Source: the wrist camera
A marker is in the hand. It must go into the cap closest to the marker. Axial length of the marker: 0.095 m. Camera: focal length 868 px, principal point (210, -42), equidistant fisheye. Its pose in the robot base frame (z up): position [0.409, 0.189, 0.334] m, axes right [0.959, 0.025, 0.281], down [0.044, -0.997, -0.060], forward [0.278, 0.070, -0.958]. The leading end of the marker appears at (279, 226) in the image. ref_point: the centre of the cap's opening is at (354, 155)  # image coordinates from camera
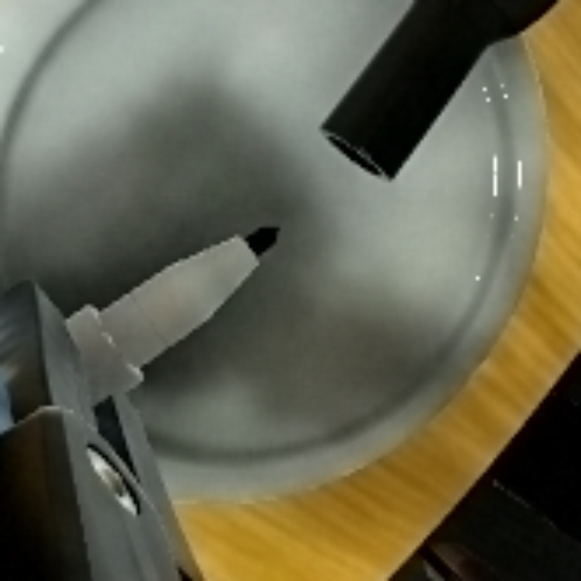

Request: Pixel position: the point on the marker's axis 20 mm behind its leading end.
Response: (125, 336)

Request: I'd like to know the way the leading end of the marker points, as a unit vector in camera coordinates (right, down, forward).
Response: [0.81, -0.54, 0.23]

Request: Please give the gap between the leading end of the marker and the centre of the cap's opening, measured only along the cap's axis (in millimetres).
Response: 10.9 mm

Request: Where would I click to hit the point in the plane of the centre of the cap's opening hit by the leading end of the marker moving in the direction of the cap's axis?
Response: (341, 146)

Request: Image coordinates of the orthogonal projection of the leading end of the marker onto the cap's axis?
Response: (292, 236)

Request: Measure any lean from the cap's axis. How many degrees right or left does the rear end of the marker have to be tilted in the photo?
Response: 15° right.

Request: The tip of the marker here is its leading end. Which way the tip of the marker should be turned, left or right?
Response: It should be turned to the left.

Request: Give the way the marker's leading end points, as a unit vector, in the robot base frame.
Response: [0.81, 0.58, 0.04]

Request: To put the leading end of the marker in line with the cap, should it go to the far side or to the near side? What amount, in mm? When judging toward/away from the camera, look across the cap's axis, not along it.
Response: Can't tell exactly from this view: probably between 5.0 mm to the near side and 6.0 mm to the far side. A closer look or another angle would help.

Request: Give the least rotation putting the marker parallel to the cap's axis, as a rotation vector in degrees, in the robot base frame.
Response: [-2, 1, 16]

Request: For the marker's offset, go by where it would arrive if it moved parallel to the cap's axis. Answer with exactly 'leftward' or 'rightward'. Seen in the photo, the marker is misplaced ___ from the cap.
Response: leftward

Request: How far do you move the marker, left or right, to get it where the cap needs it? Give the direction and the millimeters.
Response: 1.7 mm right

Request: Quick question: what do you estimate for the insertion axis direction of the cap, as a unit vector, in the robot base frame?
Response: [0.63, 0.78, 0.01]

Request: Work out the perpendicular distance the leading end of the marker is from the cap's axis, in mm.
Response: 1.7 mm
